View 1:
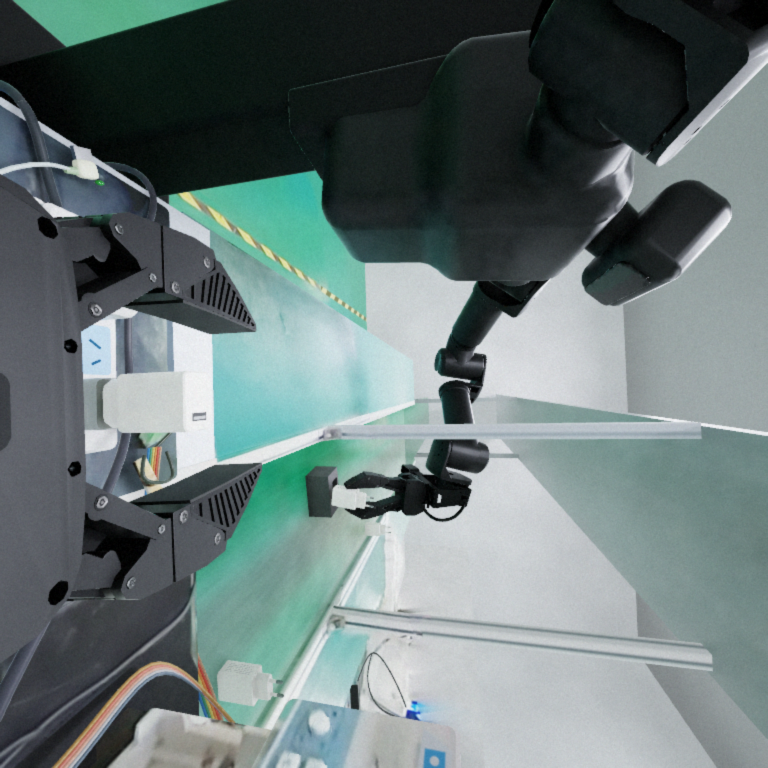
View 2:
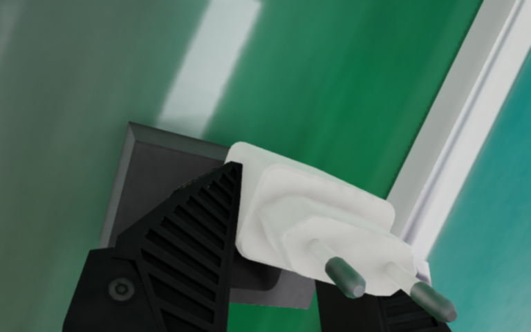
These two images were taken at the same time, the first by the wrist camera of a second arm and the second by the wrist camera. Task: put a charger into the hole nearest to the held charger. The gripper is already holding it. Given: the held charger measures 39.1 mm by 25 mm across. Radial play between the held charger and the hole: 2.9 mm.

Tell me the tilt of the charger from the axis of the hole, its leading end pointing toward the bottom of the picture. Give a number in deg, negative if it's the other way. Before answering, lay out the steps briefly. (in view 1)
Leading end at (333, 494)
50 mm back along its center line: (356, 499)
If it were straight, that would be at (356, 495)
The difference has a component of 3.6 px toward the bottom of the picture
At about 0.5 px/mm, that's 3.6 / 0.5 = 7.2 mm
Its rear end leans asin(7.2 / 50) = 8° that way, so its leading end points toward the top of the picture
So: -8

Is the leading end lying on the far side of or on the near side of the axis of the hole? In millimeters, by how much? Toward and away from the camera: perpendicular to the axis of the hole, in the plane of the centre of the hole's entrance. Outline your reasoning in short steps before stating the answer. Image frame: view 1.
View 1: leading end at (333, 494), hole at (335, 488)
View 2: leading end at (269, 186), hole at (237, 253)
Let g be the gap along the axis, d the offset away from view 1's camera, and s the offset downward in view 1
s ≈ 13.0 mm
In view 1 it looks -2.0 mm out along the axis: 0.94 g + 0.34 d = -2.0
In view 2 it looks 24.0 mm across the axis (right is positive): -0.96 d - 0.29 s = 24.0
Solving: g = 8.3 mm, d = -28.9 mm
So: 28.9 mm to the near side

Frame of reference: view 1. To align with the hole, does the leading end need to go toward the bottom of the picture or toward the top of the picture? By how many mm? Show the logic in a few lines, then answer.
Leading end at (333, 494), hole at (335, 488)
Gap along the axis ≈ 8.2 mm
Pushed straight in, it lands at (330, 494)
Its miss has a component of 6.2 px toward the bottom of the picture
Scale that way ≈ 0.48 px/mm
Offset = 6.2 / 0.48 = 12.9 mm
So: 12.9 mm up

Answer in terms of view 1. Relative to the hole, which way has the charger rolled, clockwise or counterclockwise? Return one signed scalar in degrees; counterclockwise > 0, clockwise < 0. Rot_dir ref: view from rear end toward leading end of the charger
-4
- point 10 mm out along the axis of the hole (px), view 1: (339, 488)
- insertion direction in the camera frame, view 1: [-0.98, 0.03, 0.20]
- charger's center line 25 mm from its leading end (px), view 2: (288, 202)
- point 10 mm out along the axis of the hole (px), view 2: (245, 264)
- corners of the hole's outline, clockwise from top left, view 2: (194, 208), (295, 226), (274, 292), (173, 282)
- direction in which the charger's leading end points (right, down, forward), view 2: [-0.24, -0.16, 0.96]
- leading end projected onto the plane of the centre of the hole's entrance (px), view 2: (261, 180)

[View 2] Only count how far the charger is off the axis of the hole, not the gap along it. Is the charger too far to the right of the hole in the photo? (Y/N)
Y

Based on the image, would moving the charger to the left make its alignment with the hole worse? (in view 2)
No
